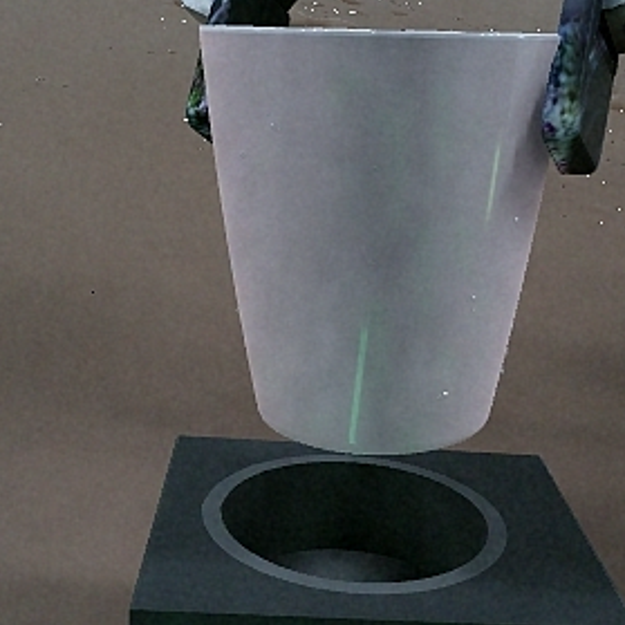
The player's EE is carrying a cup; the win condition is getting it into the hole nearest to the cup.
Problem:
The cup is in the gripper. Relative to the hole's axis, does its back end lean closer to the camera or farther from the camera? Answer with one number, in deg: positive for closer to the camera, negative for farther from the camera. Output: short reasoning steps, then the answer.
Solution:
If it were straight, the cup would be seen about 70° from end-on
It's seen about 69° from end-on
Its back end leans 70 - 69 = 1° closer to the camera, so its leading end points farther from the camera
So: 1

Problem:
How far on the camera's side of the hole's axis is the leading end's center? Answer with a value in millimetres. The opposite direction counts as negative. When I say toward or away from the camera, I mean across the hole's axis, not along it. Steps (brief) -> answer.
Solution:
Leading end at [373, 414], hole at [354, 515]
Gap along the axis ≈ 24.9 mm
Pushed straight in, it lands at [363, 508]
Its miss has a component of 7.1 px farther from the camera
Scale that way ≈ 1.81 px/mm
Offset = 7.1 / 1.81 = 3.9 mm
So: -3.9

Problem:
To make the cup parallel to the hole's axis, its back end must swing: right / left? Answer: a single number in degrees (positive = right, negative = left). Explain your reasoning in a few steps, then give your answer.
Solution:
Leading end at [373, 414]
50 mm back along its center line: [379, 199]
If it were straight, that would be at [394, 200]
The difference has a component of 14.1 px left
At about 4.58 px/mm, that's 14.1 / 4.58 = 3.1 mm
Its back end leans asin(3.1 / 50) = 4° that way, so its leading end points right
So: 4
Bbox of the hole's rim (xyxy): [221, 461, 487, 582]
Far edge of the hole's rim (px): [360, 462]
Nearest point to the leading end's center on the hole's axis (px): [363, 419]
